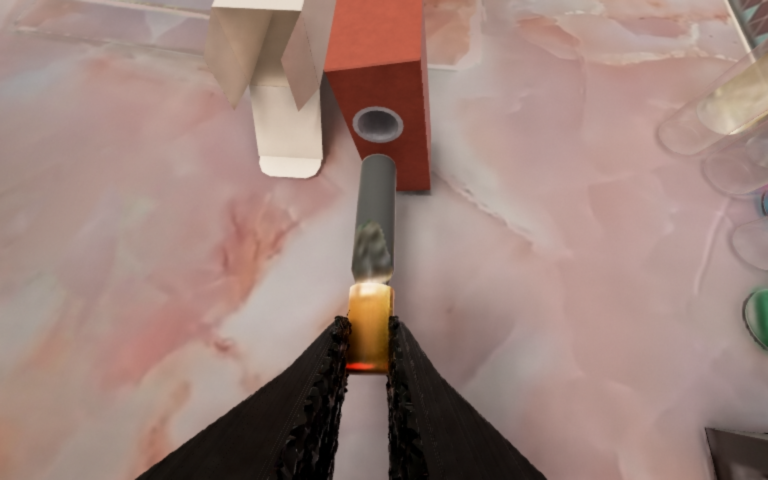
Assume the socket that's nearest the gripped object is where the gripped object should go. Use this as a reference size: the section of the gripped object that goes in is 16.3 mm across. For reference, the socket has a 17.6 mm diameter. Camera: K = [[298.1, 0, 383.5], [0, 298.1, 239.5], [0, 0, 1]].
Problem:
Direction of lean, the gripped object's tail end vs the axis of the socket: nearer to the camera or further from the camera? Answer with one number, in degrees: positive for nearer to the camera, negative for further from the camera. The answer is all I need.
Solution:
7

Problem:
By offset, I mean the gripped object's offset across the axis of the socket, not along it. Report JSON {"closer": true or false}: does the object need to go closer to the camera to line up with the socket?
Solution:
{"closer": true}

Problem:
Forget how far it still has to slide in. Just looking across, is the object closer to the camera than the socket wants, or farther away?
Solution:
farther away

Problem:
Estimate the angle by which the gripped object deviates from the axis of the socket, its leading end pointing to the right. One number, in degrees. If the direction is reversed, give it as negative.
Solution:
-1
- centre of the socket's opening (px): [377, 126]
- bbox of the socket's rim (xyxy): [357, 110, 398, 139]
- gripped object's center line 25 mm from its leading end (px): [375, 211]
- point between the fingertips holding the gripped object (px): [369, 333]
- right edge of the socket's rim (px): [398, 128]
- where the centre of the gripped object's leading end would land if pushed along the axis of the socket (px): [380, 145]
